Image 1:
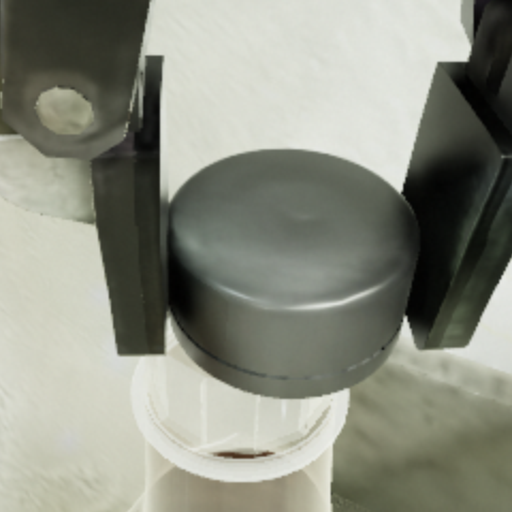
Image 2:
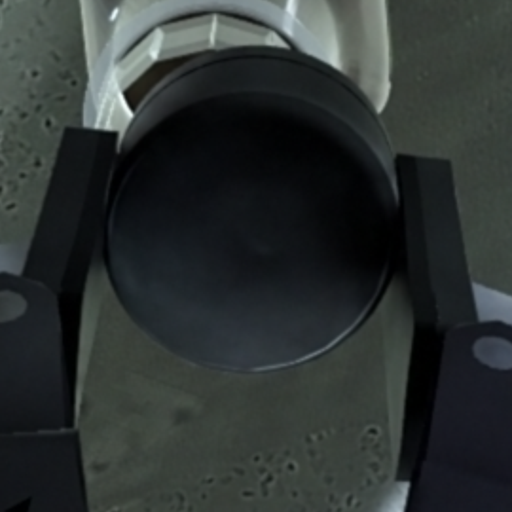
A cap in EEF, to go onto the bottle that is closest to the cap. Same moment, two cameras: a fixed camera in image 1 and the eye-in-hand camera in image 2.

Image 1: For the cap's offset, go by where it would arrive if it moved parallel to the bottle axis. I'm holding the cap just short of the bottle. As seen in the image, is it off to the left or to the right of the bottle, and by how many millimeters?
To the right, 7 mm
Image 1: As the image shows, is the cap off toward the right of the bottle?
Yes
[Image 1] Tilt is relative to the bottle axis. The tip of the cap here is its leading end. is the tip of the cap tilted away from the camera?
yes
